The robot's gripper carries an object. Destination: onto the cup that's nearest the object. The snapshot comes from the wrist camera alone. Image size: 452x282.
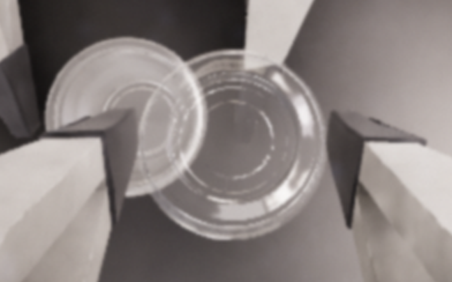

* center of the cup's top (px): (126,116)
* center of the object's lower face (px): (233,142)
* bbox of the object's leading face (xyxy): [137, 50, 326, 240]
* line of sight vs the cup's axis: 8.8°
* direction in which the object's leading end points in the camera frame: [-0.07, 0.23, 0.97]

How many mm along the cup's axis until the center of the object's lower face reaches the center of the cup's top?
Unclear when looking along the axis: about 12 to 32 mm. A look from the side would settle it.
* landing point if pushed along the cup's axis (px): (232,142)
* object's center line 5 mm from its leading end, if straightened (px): (233,142)

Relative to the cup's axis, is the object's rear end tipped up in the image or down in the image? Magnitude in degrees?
10.4° up

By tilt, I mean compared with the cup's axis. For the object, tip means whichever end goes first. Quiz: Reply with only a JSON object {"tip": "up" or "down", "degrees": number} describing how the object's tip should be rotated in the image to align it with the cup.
{"tip": "up", "degrees": 10.4}

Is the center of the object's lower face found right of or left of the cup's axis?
right

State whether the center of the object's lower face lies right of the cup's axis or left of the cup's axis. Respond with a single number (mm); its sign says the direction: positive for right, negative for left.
29

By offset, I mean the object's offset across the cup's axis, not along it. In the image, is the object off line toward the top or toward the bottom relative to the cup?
Toward the bottom

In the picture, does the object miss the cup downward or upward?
It misses downward in the picture.
